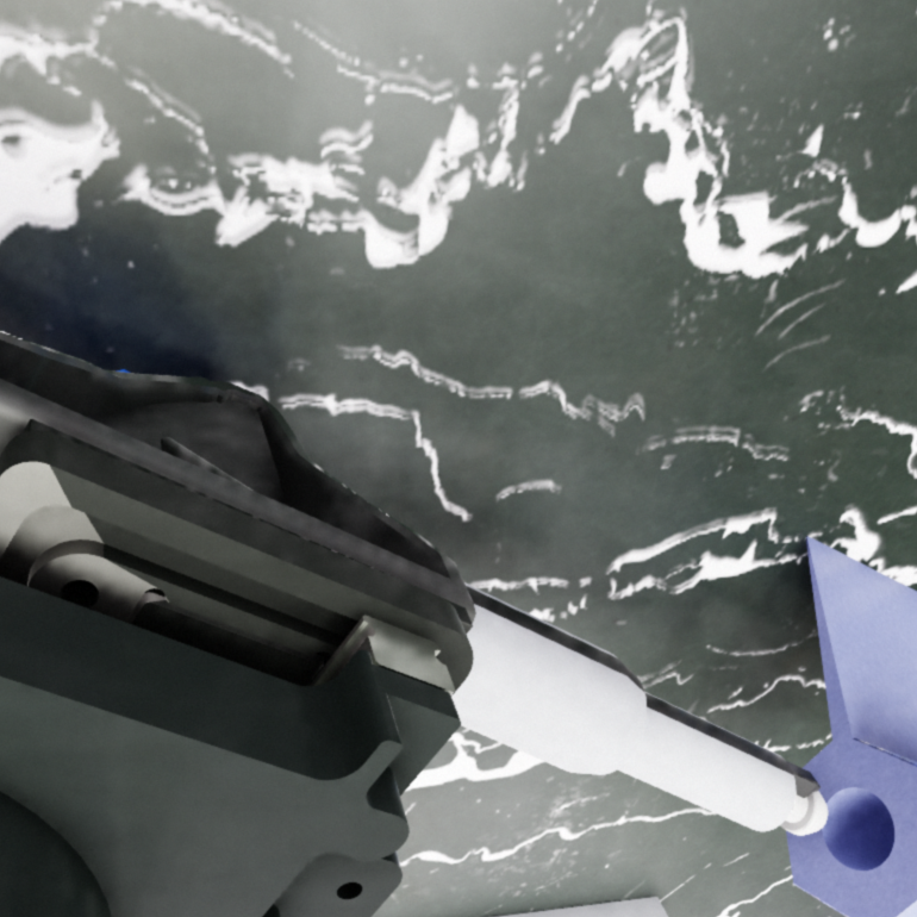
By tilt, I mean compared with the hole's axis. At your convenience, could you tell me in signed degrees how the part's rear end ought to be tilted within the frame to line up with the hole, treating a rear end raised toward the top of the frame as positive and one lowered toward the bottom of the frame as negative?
-5°

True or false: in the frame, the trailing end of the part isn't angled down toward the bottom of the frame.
True

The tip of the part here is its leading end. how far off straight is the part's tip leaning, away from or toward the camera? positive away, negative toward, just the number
-8°

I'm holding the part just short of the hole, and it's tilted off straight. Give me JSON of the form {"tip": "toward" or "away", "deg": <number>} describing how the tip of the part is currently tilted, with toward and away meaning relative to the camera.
{"tip": "toward", "deg": 8}
